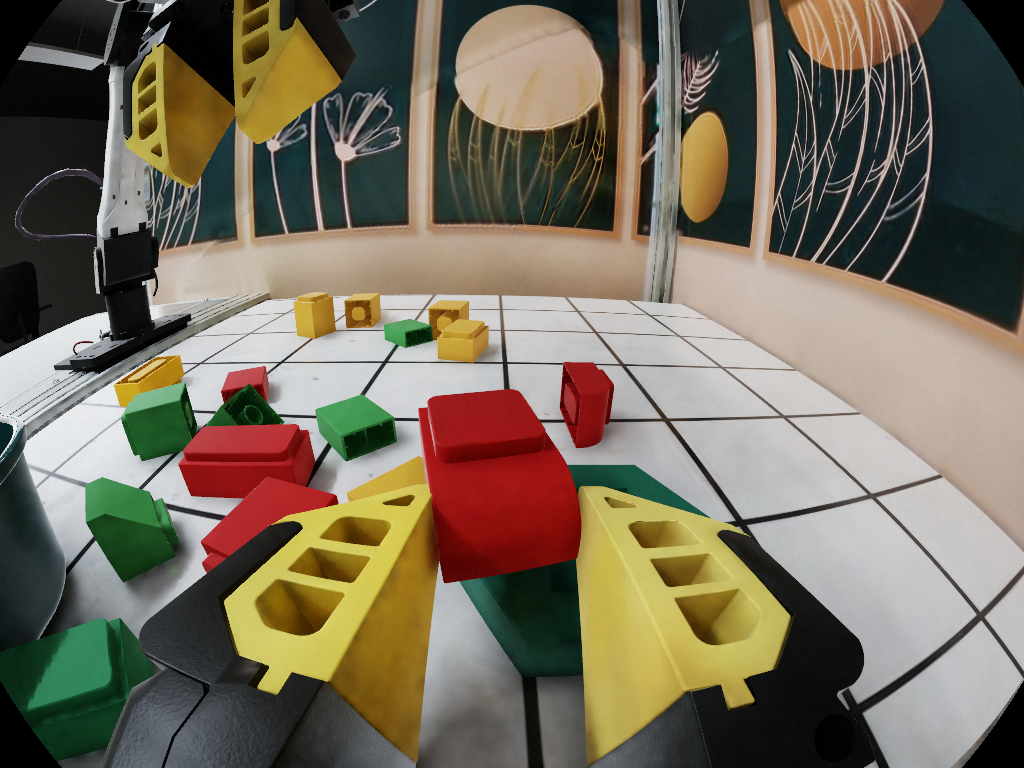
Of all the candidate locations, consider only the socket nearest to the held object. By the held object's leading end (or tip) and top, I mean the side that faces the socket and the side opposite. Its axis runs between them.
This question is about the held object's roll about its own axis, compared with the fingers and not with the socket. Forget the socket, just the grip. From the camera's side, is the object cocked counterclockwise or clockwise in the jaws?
counterclockwise

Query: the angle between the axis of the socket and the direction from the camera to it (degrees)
47.3°

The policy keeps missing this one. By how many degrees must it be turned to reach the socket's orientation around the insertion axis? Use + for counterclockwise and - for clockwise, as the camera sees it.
-15.6°

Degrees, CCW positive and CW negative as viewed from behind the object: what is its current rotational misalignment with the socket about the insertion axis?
15.6°

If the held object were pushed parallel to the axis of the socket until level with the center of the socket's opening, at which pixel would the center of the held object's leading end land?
(490, 560)

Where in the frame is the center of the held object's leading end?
(489, 505)

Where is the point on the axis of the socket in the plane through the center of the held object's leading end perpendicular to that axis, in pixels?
(606, 480)

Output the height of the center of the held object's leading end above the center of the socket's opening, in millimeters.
22.1 mm

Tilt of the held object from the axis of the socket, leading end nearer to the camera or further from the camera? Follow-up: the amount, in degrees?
Further, 1.1°

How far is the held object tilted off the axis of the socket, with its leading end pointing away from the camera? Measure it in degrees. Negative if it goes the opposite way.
1.1

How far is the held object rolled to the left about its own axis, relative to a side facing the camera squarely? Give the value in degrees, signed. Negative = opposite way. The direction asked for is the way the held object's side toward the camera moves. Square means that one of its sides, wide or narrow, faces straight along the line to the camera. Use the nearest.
-12.6

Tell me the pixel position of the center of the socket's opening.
(596, 533)

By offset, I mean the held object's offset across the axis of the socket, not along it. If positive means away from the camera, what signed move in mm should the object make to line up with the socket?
+17.0 mm

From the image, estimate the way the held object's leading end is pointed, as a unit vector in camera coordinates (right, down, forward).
[-0.02, 0.91, 0.41]

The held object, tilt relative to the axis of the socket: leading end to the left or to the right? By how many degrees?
0.0°
